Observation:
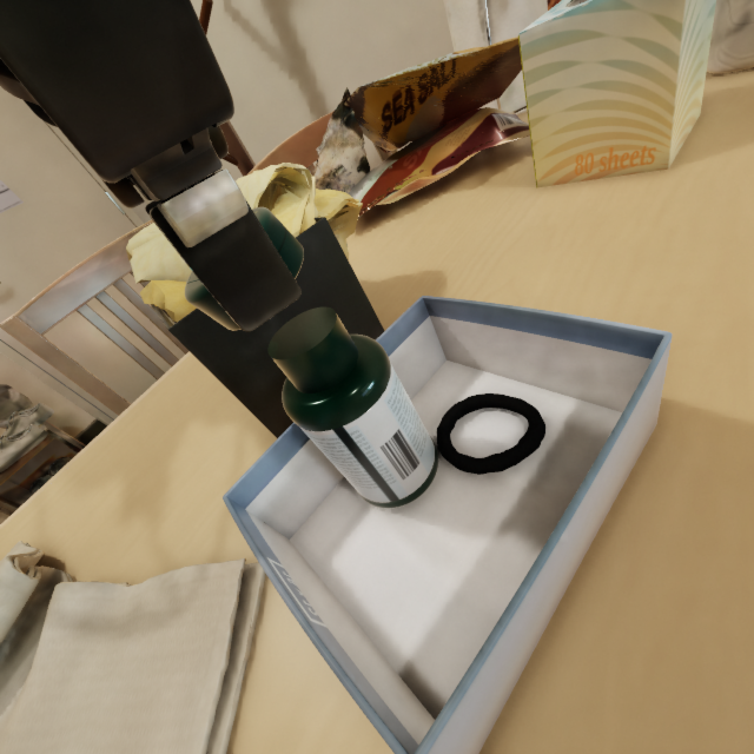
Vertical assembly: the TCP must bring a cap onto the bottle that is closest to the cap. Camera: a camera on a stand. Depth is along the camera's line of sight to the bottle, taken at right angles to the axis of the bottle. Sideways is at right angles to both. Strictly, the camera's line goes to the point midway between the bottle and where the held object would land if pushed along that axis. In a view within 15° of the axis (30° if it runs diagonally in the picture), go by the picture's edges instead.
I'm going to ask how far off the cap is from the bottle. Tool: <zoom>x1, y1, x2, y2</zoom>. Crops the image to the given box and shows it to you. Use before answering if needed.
<zoom>180, 210, 380, 410</zoom>
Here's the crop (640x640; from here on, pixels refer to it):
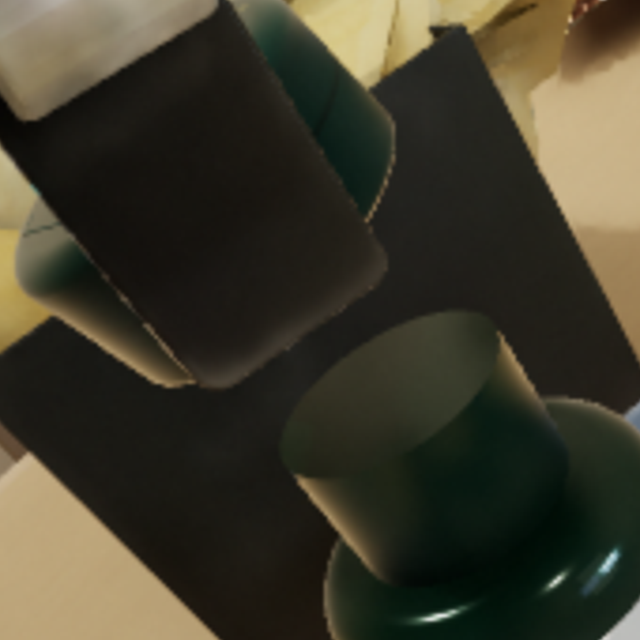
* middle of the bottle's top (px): x=388, y=390
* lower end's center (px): x=268, y=244
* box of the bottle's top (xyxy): [279, 310, 500, 479]
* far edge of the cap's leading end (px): x=235, y=199
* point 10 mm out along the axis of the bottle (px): x=343, y=326
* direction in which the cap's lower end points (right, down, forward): [0.57, 0.50, 0.65]
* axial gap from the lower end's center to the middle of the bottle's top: 22.4 mm
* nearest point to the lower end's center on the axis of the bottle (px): x=282, y=239
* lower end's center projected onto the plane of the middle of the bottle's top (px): x=375, y=394

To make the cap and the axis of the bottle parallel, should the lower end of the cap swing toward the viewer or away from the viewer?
toward

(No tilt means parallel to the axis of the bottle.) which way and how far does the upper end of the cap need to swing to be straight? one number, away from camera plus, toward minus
+2°

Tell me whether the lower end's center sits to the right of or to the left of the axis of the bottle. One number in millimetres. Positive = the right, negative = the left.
-1.6

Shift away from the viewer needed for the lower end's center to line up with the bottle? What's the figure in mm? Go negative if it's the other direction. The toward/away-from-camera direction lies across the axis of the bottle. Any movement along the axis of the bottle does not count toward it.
-1.0

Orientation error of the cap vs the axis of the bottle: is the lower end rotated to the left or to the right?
right

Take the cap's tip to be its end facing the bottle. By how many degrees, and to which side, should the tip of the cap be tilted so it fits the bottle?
14° to the left
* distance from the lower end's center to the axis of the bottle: 1.9 mm
